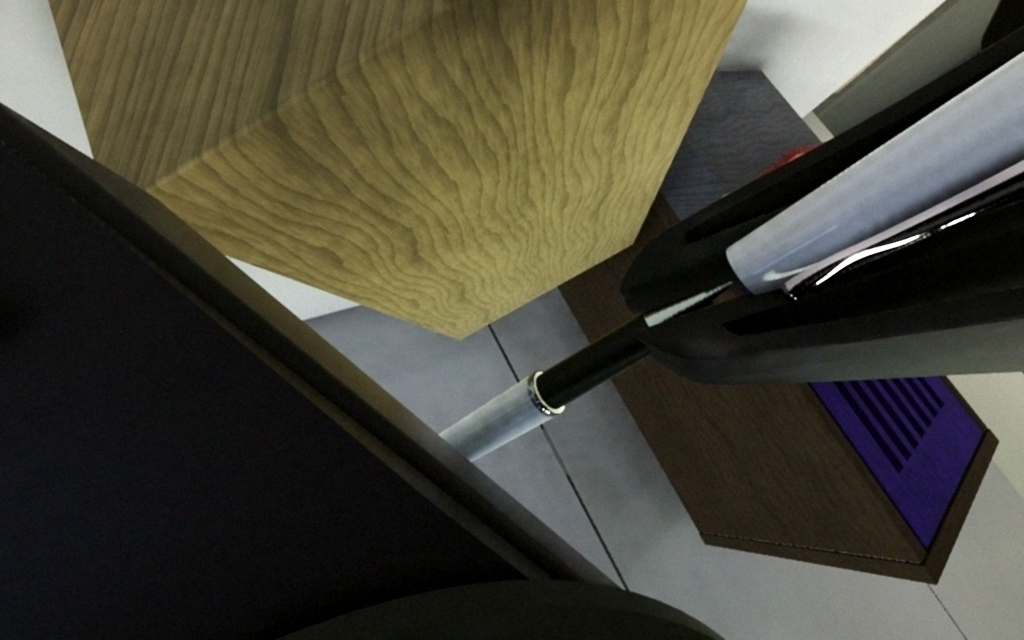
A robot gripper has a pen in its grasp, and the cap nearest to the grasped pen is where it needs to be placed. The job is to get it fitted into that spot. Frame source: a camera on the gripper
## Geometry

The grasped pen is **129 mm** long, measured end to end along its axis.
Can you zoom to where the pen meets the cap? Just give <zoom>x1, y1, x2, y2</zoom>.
<zoom>540, 200, 790, 450</zoom>
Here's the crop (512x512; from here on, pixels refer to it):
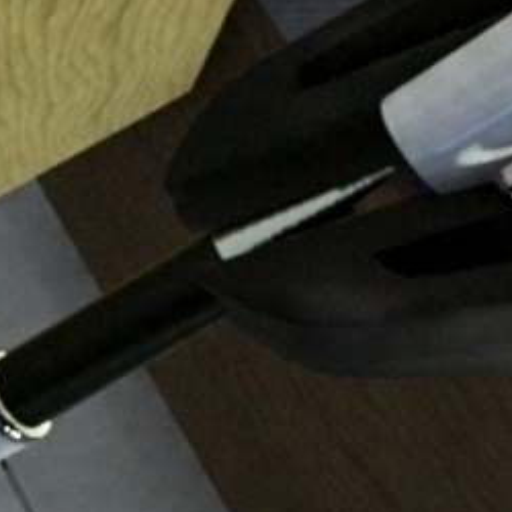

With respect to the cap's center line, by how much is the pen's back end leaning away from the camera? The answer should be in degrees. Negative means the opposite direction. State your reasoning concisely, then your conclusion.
Leading end at [395, 168]
30 mm back along its center line: [67, 363]
If it were straight, that would be at [108, 336]
The difference has a component of 59.0 px toward the camera
At about 6.99 px/mm, that's 59.0 / 6.99 = 8.4 mm
Its back end leans asin(8.4 / 30) = 16° that way, so its leading end points away from the camera
=> -16

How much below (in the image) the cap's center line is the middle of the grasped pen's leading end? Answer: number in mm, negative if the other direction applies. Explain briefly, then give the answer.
Leading end at [395, 168], cap at [426, 149]
Gap along the axis ≈ 2.1 mm
Pushed straight in, it lands at [423, 151]
Its miss has a component of 0.5 px down in the image
Scale that way ≈ 14.99 px/mm
Offset = 0.5 / 14.99 = 0.0 mm
=> 0.0
